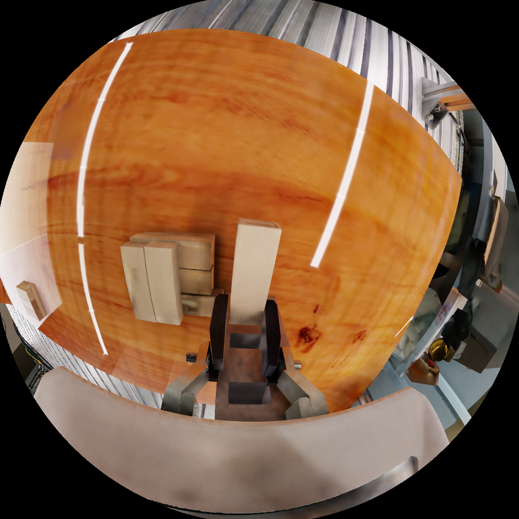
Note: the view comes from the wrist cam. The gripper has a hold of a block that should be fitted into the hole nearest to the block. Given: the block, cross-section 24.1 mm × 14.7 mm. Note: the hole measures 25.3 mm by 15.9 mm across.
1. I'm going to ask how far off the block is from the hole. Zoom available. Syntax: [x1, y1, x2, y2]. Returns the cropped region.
[120, 190, 320, 390]
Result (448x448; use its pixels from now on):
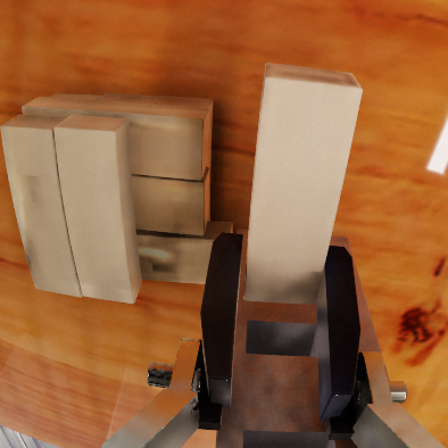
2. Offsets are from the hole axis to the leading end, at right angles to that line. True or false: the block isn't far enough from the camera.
False
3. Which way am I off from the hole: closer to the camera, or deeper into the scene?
Deeper into the scene.
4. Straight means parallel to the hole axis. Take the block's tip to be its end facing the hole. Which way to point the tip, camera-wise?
Toward the camera.
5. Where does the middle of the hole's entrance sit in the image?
(283, 338)
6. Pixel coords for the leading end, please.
(279, 288)
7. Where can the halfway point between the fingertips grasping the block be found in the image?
(282, 260)
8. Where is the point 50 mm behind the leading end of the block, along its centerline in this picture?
(298, 160)
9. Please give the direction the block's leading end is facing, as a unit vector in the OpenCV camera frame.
[-0.15, 0.88, 0.44]
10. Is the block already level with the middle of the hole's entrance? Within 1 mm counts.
no
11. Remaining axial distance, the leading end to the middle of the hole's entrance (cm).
1.36 cm
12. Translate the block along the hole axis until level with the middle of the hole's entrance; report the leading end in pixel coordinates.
(275, 315)
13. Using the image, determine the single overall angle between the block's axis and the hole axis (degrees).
4.8 deg
